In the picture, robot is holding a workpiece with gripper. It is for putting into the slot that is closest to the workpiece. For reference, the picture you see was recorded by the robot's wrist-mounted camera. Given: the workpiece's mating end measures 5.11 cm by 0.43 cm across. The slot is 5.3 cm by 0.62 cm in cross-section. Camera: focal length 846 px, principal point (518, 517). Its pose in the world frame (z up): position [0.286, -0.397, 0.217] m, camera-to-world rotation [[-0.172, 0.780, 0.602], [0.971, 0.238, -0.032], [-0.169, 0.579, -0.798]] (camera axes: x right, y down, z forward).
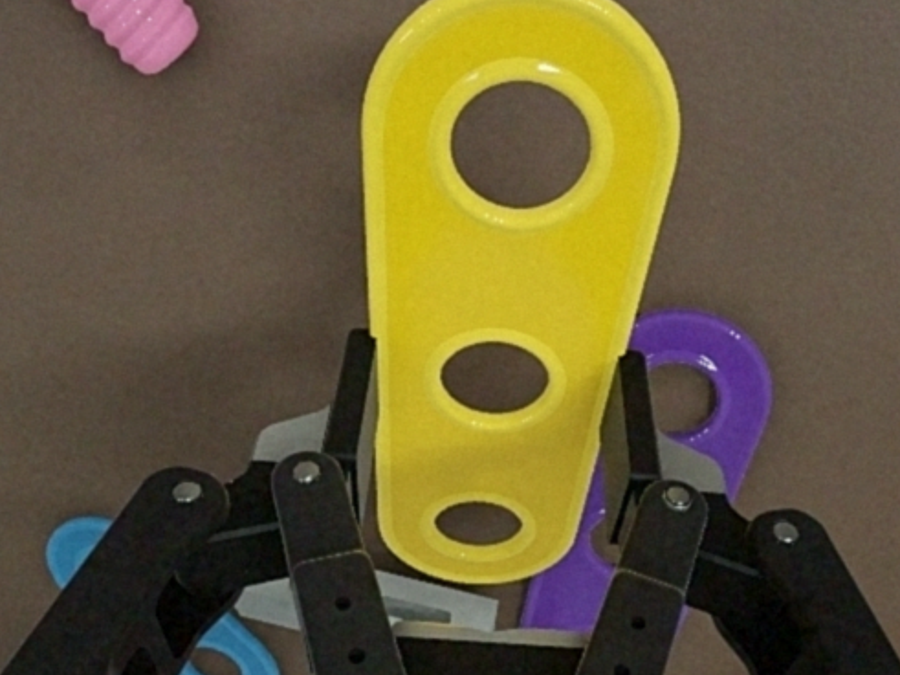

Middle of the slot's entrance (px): (369, 601)
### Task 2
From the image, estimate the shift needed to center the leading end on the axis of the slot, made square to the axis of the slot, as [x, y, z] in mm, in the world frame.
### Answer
[2.4, -31.5, 4.6]
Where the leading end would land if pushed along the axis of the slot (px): (470, 610)
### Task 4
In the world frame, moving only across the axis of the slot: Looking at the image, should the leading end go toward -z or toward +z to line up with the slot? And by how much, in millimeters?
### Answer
+z, 4.6 mm
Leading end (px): (472, 578)
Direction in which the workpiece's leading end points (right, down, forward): [-0.10, 0.60, 0.79]
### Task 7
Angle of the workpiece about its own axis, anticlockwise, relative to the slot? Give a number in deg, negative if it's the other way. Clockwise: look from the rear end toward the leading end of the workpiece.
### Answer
12
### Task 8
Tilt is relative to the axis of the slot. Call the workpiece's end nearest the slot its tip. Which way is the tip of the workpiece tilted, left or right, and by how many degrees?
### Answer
Left, 3 degrees
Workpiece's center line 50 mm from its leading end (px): (484, 465)
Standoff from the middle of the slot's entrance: 28.1 mm
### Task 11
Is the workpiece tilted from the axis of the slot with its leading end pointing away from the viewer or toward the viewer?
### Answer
Toward
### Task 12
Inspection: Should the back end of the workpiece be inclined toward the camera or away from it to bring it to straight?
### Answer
The back end should be inclined 12° toward the camera.
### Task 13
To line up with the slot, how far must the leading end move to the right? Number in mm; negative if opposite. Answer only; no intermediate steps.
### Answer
-31.2
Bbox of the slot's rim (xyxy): [285, 572, 453, 630]
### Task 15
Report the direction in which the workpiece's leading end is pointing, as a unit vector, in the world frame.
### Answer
[0.96, 0.02, -0.26]
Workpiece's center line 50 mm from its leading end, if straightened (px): (477, 501)
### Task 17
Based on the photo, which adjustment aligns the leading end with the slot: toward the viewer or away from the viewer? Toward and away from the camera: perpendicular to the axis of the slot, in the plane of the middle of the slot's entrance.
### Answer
Away
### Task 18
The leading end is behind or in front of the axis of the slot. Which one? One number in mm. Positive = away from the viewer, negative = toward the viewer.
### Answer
-6.5
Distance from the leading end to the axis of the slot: 31.9 mm
